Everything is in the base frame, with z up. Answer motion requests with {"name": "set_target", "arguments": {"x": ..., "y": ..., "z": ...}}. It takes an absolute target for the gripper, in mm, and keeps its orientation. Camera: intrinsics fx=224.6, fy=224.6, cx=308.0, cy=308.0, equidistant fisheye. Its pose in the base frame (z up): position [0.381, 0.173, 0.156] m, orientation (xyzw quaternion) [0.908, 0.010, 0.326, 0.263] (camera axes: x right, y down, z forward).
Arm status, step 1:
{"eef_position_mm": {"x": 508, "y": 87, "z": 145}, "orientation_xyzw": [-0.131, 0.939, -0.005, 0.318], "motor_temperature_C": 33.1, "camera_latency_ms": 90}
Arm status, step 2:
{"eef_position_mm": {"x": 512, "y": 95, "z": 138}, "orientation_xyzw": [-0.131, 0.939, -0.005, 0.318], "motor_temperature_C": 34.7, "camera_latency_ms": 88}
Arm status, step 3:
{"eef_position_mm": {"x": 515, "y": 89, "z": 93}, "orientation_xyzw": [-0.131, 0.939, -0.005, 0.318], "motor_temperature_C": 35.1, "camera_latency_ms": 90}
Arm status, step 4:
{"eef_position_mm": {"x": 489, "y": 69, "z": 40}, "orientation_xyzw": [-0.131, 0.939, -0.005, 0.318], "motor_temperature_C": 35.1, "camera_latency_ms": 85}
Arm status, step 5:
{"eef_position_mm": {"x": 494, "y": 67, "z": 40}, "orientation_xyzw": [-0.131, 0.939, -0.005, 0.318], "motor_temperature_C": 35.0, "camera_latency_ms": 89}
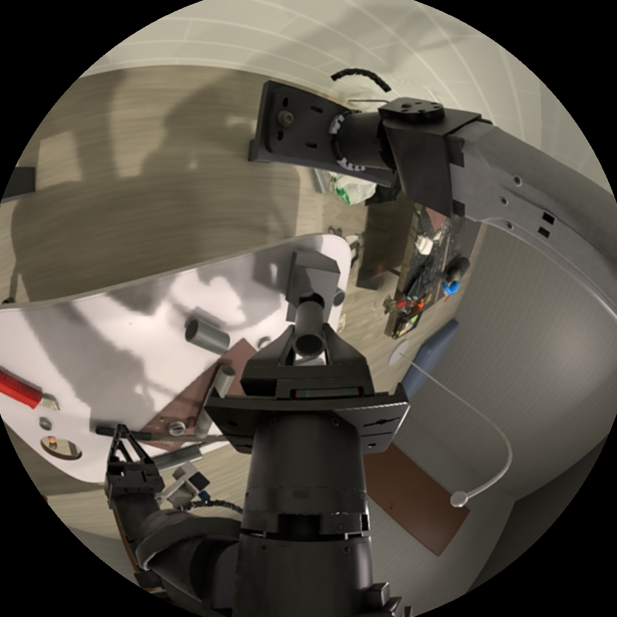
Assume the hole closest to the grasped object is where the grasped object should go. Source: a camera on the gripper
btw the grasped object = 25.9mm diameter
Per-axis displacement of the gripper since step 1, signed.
{"x": -14, "y": -20, "z": -105}
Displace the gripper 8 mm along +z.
{"name": "set_target", "arguments": {"x": 494, "y": 67, "z": 48}}
